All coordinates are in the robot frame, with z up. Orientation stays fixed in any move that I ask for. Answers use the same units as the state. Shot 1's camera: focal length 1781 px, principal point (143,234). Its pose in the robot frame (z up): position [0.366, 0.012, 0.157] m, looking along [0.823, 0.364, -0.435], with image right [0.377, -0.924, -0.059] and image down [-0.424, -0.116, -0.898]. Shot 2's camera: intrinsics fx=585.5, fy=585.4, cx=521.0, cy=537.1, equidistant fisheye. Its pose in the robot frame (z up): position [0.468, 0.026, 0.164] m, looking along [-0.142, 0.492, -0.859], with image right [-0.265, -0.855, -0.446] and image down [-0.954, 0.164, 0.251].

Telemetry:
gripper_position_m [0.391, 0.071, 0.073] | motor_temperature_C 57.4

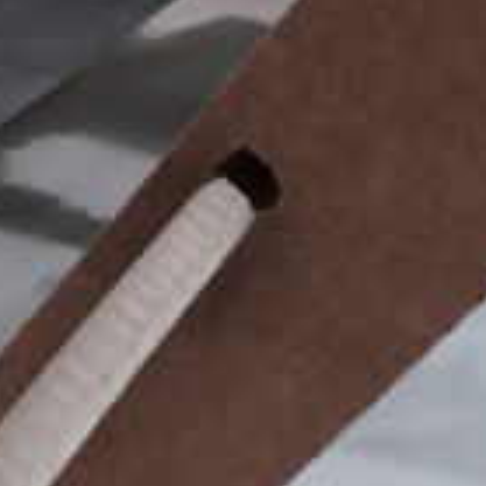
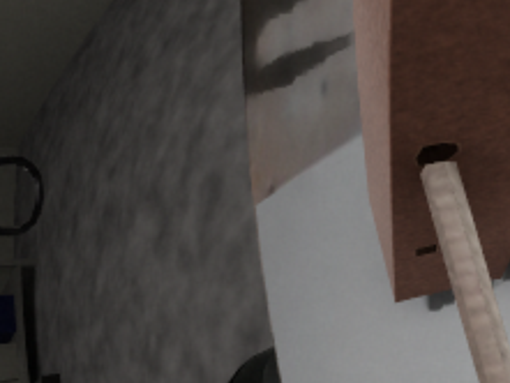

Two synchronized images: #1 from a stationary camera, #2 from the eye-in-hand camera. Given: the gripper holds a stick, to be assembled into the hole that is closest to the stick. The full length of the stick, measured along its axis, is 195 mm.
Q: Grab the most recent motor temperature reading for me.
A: 57.4 C
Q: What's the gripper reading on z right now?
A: 0.073
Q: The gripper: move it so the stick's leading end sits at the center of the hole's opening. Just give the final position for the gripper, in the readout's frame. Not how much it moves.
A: [0.393, 0.069, 0.075]
